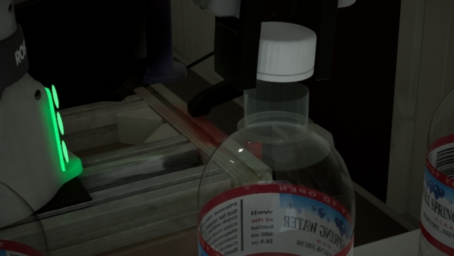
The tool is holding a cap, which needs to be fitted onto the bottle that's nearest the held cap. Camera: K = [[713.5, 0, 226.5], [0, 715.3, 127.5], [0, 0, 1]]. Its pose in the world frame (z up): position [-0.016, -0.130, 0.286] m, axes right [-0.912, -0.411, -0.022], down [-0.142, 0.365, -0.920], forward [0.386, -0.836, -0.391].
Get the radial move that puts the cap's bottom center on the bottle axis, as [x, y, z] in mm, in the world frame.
[-1.7, 4.3, 0.0]
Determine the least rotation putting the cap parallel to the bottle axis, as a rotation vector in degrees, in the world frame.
[-1, 4, 0]
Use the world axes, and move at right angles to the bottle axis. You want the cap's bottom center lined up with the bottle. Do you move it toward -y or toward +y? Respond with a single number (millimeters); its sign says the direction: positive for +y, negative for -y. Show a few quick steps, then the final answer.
Move to the right ≈ 0.1 mm, along [-0.94, -0.35, 0.00]
Move away from the viewer ≈ -4.6 mm, along [0.35, -0.94, 0.00]
y: 0.1 × -0.35 + -4.6 × -0.94 = 4.3 mm
Answer: +4.3
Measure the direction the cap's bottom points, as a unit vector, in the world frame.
[0.07, 0.02, -1.00]
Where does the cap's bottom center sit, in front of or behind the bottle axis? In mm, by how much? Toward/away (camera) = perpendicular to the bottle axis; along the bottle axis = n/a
behind, 4.6 mm
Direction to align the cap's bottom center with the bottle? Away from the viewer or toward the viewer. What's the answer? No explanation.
toward
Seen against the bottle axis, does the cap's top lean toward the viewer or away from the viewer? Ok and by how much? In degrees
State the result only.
toward, 1°
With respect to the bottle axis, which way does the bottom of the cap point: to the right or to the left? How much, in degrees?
left, 4°
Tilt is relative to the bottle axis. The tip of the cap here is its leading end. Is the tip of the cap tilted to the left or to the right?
The tip is tilted to the left.
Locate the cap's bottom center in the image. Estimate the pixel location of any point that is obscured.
(275, 69)
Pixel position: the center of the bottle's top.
(275, 124)
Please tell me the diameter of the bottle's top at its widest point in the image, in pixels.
78 px
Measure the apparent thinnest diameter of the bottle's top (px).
30 px
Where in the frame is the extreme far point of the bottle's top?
(275, 110)
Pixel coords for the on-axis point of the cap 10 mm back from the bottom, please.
(278, 43)
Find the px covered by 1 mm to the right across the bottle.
2.6
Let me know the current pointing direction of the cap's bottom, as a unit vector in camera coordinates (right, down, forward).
[-0.05, 0.91, 0.40]
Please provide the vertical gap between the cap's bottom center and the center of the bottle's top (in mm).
20.5 mm
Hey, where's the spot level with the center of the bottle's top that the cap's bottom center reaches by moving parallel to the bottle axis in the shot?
(275, 119)
